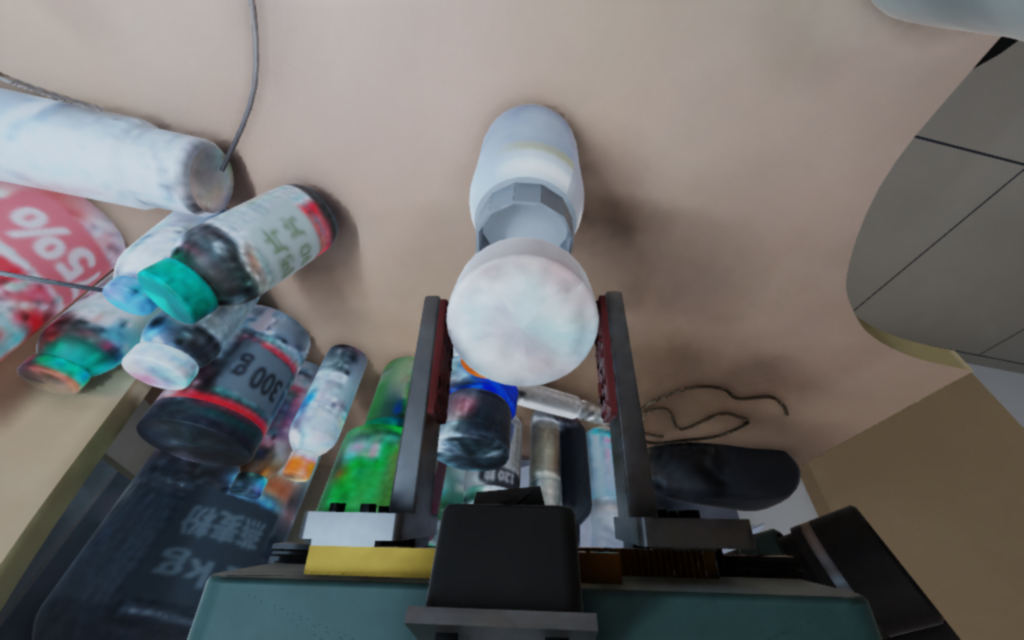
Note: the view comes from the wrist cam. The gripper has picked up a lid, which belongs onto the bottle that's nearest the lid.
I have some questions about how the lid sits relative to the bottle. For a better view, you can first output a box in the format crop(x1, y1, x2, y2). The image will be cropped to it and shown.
crop(440, 150, 700, 410)
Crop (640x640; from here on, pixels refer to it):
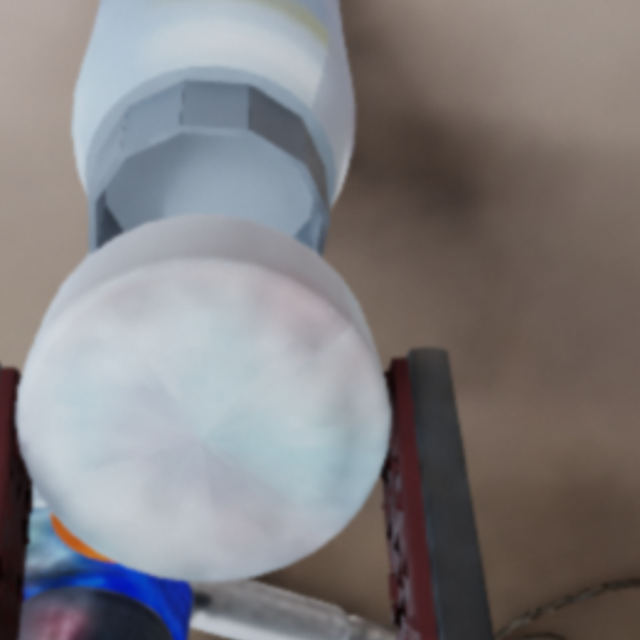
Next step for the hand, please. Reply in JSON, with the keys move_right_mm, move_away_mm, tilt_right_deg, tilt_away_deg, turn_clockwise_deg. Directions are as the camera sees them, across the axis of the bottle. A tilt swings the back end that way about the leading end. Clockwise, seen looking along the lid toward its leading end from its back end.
{"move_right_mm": -1.0, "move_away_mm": 3.2, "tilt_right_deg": 0, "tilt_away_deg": 17, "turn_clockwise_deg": 0}
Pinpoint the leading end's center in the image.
(204, 373)
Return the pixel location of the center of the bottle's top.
(206, 235)
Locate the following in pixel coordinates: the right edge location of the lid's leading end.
(371, 382)
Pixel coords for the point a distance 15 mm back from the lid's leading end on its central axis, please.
(202, 421)
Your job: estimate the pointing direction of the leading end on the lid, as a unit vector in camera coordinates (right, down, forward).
[0.05, -0.49, 0.87]
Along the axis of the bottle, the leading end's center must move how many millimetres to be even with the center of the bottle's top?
40.5 mm
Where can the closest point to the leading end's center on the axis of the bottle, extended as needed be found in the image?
(197, 387)
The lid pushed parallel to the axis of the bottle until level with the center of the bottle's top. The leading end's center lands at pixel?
(212, 221)
